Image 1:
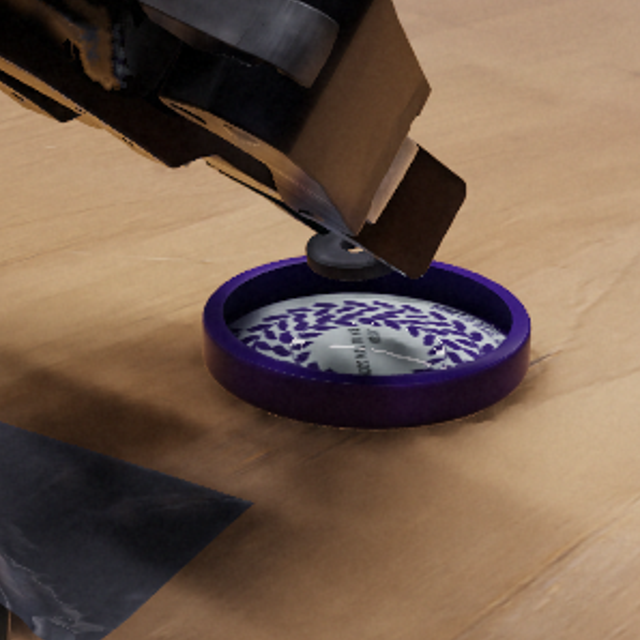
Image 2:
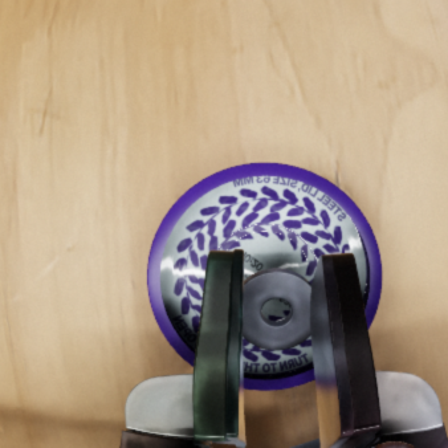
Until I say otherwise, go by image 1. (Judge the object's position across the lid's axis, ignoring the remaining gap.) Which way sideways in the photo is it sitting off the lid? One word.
left

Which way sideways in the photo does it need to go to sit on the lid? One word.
right

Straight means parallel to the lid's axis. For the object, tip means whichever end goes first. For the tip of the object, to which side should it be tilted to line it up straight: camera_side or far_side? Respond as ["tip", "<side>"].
["tip", "camera_side"]

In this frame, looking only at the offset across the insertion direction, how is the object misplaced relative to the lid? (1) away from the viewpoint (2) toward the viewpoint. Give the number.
2

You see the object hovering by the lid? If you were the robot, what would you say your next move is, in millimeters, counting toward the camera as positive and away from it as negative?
-3.9 mm

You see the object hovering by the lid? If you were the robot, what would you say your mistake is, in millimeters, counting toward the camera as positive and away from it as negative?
+3.9 mm

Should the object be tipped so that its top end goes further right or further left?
right
